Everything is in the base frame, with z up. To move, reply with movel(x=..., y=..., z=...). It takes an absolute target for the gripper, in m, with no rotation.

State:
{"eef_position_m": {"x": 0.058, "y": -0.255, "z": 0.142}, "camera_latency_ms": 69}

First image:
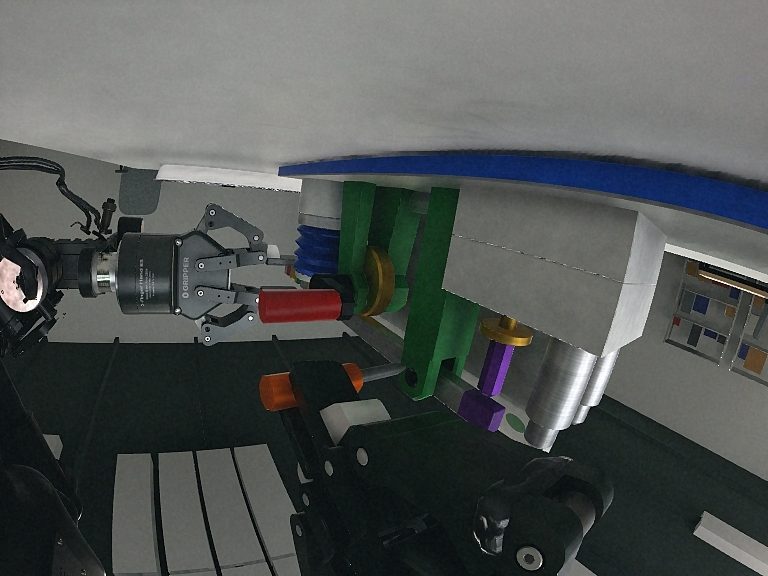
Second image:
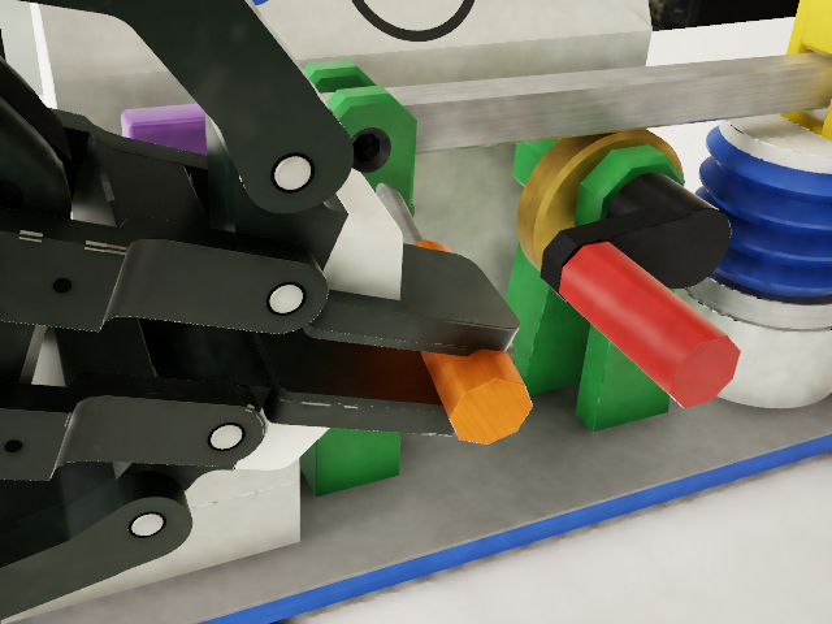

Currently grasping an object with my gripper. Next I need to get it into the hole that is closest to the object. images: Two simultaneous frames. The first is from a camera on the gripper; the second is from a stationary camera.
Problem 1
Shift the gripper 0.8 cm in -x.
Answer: movel(x=0.050, y=-0.255, z=0.142)
